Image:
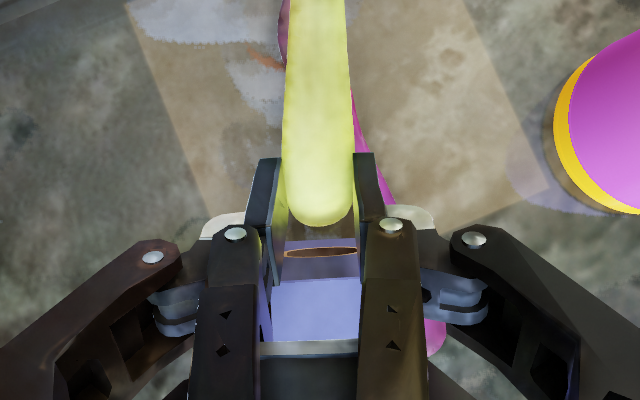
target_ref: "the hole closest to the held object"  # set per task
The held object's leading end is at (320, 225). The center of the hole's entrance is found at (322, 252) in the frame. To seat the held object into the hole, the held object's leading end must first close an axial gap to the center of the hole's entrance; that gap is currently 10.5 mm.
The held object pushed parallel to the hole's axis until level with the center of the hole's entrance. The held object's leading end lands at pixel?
(321, 252)
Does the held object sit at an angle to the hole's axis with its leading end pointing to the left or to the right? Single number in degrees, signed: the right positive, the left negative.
1
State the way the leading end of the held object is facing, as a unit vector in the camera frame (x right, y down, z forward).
[0.03, 0.84, 0.54]
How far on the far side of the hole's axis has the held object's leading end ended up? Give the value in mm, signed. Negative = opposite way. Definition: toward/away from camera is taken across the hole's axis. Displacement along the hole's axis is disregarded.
-0.6
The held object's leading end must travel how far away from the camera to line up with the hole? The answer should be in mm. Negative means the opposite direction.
0.6
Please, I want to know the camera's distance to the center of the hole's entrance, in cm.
18.6 cm
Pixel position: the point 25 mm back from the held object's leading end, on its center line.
(318, 158)
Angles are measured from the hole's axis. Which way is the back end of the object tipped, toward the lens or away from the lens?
Toward the lens
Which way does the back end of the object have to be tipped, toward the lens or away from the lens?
Away from the lens
